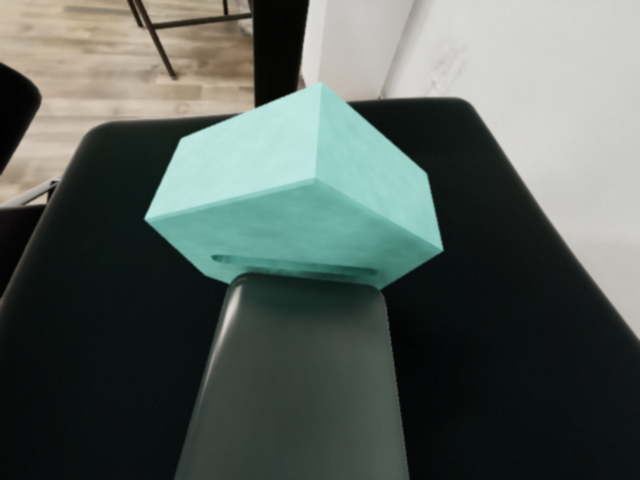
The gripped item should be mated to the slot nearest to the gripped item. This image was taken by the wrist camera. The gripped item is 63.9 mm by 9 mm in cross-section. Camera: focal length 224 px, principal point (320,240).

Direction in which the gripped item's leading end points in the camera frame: [0.03, -0.83, 0.56]
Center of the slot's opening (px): (299,266)

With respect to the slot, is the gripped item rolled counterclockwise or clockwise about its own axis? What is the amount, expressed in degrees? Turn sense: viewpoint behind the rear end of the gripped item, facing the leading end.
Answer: Clockwise, 1.5°
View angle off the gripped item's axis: 65.9°
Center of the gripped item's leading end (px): (310,279)

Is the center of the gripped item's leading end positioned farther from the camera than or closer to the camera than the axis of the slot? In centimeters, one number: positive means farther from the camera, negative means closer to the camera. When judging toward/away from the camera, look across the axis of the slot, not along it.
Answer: 1.03

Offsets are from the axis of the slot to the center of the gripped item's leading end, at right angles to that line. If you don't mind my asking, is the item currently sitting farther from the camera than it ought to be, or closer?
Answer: farther
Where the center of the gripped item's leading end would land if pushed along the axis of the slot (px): (310,275)
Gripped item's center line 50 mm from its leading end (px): (301,433)

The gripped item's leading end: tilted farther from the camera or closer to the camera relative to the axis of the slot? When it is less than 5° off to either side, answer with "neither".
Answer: Farther

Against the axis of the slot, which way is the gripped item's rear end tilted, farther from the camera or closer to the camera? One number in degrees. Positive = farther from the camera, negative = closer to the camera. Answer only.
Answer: -8.0
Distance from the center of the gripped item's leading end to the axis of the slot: 1.14 cm
